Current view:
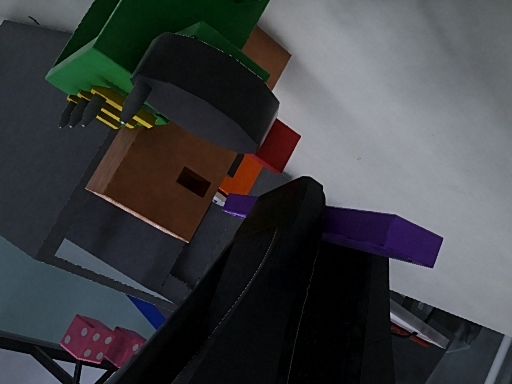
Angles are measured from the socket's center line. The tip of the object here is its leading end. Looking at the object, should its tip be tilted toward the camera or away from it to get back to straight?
toward
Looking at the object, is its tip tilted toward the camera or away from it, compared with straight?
away
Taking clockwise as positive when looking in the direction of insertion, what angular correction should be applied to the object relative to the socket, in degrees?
7°
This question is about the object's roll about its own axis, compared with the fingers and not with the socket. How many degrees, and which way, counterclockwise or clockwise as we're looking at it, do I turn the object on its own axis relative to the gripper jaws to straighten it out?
8 degrees clockwise
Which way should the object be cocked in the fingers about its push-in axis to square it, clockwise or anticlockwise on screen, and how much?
clockwise, 8°
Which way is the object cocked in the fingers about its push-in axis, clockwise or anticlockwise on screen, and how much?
anticlockwise, 8°
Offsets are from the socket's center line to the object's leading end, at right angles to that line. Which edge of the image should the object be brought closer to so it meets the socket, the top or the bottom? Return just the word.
top
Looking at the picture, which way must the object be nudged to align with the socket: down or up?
Up
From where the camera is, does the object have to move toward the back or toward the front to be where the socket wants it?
front
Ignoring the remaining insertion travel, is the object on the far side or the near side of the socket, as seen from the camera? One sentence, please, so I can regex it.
It is on the far side.
